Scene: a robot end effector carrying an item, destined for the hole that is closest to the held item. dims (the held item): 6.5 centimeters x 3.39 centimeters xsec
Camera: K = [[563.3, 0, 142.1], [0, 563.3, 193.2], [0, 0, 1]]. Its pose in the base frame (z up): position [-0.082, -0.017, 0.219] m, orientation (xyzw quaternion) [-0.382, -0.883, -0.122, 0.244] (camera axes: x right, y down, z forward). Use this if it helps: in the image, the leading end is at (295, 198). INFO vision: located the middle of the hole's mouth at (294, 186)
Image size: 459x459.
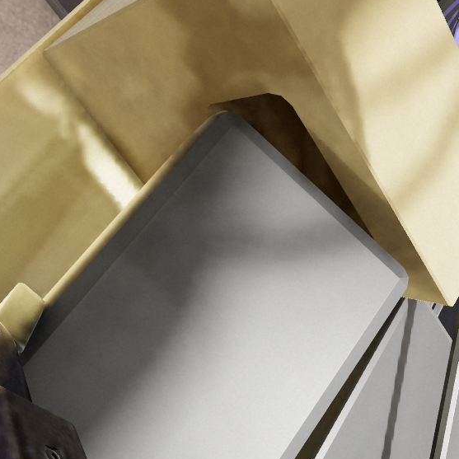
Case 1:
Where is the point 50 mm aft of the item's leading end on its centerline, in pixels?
(181, 345)
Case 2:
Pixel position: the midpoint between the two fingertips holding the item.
(116, 424)
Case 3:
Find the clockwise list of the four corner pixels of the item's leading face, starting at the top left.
(193, 137), (232, 101), (417, 272), (345, 277)
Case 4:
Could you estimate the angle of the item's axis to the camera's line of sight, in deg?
64 degrees
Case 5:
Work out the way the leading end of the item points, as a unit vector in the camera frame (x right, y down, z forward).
[0.64, -0.72, 0.29]
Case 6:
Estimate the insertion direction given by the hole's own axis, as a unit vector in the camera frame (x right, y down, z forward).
[0.63, -0.68, 0.37]
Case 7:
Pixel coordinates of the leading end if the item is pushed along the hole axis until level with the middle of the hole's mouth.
(315, 172)
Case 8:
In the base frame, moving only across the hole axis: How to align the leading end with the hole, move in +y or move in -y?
+y
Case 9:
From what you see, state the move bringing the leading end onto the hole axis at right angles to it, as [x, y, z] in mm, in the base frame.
[0.4, 5.5, -11.4]
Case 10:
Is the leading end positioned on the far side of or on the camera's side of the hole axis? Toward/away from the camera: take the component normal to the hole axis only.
camera's side
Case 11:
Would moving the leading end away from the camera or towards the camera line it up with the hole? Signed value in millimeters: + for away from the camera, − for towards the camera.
12.4
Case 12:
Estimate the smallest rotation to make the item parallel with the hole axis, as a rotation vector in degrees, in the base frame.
[0, -4, -3]
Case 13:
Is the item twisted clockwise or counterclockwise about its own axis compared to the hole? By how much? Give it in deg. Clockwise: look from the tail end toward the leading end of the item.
counterclockwise, 21 degrees
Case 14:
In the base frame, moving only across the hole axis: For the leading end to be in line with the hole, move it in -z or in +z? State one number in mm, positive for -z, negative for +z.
11.4
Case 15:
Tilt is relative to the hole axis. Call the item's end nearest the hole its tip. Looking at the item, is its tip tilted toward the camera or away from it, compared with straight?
toward
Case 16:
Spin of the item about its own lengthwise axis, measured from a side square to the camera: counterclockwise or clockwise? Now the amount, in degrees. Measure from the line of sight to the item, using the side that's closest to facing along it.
clockwise, 15 degrees
